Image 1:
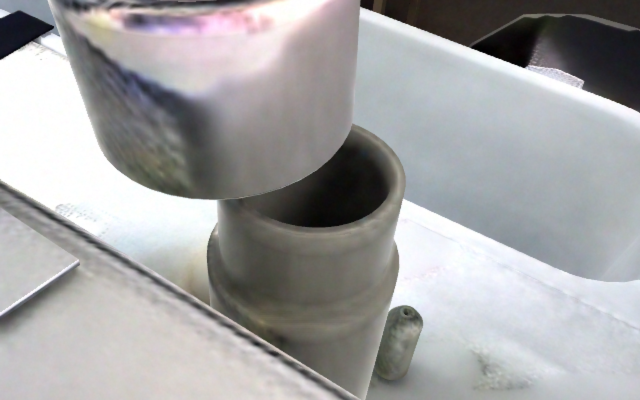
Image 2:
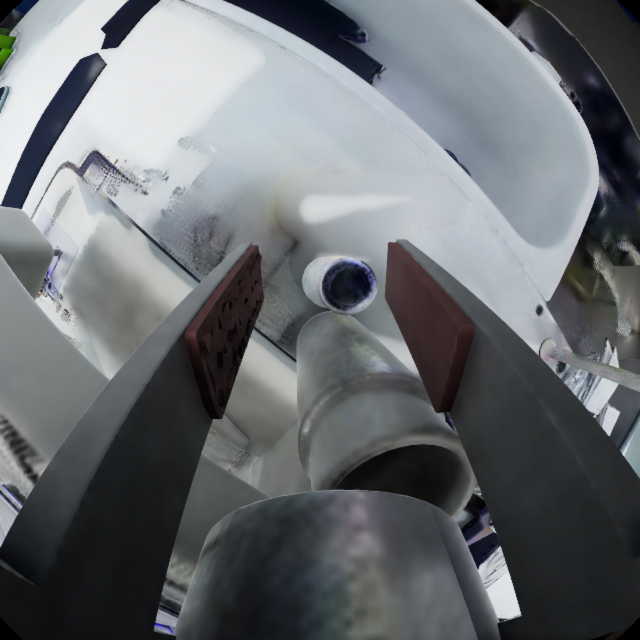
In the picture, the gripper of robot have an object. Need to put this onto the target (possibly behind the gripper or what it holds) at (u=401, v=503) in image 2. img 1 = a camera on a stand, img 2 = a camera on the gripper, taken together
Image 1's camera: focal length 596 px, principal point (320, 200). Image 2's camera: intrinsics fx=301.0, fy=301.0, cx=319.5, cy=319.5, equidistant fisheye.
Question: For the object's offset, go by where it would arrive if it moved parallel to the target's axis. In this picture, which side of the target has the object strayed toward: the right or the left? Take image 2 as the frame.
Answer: It has strayed toward the left.
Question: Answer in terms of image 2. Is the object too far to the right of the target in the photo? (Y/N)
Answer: N
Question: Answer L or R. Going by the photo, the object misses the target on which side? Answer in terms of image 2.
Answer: L
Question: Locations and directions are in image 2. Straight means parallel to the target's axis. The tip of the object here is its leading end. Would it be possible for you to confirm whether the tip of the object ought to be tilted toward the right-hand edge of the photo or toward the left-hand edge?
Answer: It ought to be tilted toward the left-hand edge.
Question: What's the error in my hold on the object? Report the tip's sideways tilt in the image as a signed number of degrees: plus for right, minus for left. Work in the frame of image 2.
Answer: 5°
